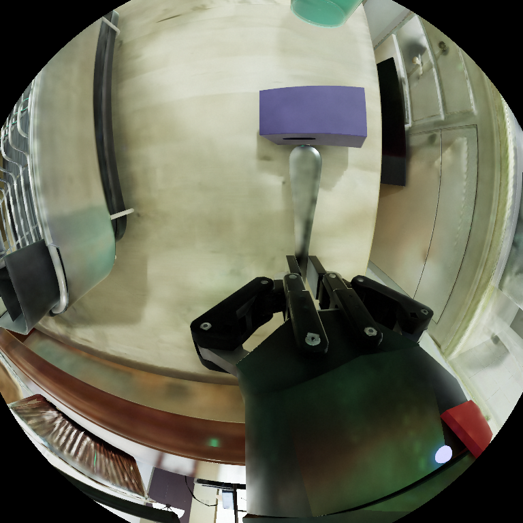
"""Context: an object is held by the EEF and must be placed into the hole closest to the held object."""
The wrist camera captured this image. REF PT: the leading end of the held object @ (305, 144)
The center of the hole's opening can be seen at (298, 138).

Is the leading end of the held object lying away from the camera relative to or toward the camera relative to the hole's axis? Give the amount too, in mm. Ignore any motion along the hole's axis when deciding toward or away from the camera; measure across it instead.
Unclear from this view: probably between 7.0 mm toward and 9.0 mm away. I'd look again from closer, or from another side.

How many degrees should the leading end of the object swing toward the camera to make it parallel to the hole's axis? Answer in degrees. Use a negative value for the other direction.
-1.8

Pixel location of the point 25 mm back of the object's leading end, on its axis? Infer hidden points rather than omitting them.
(305, 177)

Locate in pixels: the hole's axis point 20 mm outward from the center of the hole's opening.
(298, 163)

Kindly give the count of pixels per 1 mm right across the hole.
1.3

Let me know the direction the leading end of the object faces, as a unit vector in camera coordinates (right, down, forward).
[-0.01, -0.91, -0.41]

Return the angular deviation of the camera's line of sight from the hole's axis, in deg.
77.5

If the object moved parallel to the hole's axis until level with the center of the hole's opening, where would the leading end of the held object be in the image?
(305, 137)

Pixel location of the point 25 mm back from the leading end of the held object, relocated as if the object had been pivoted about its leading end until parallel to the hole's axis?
(305, 177)

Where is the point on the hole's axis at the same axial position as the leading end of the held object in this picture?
(298, 145)
